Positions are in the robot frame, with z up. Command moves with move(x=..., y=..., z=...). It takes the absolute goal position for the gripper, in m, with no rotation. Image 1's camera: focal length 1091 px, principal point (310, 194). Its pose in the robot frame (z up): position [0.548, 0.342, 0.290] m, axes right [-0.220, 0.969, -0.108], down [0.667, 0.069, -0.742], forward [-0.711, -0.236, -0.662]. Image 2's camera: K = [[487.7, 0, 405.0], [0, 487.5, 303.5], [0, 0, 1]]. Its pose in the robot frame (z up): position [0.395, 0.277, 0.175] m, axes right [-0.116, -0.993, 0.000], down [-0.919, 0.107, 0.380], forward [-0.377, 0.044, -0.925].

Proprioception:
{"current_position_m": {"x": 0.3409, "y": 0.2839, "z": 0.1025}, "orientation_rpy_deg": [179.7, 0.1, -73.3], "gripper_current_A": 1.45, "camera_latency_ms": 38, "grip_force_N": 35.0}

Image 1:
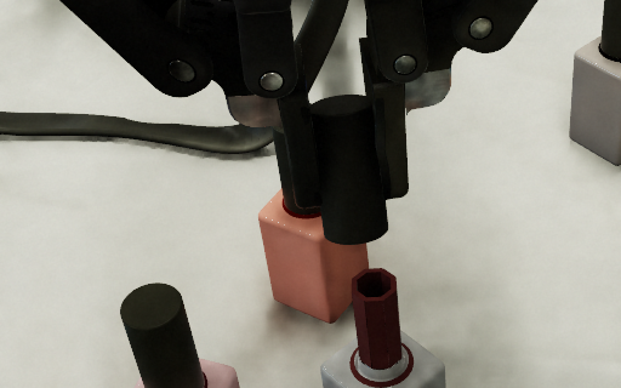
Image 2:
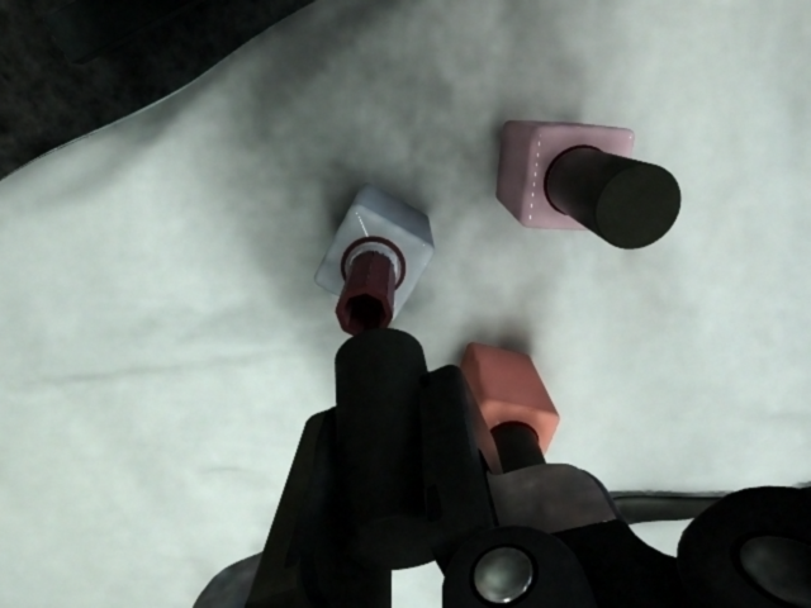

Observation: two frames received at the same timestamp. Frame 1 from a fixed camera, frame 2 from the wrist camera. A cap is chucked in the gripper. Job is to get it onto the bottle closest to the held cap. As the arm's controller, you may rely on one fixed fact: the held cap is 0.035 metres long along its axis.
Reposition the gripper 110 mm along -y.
move(x=0.3409, y=0.1739, z=0.1025)
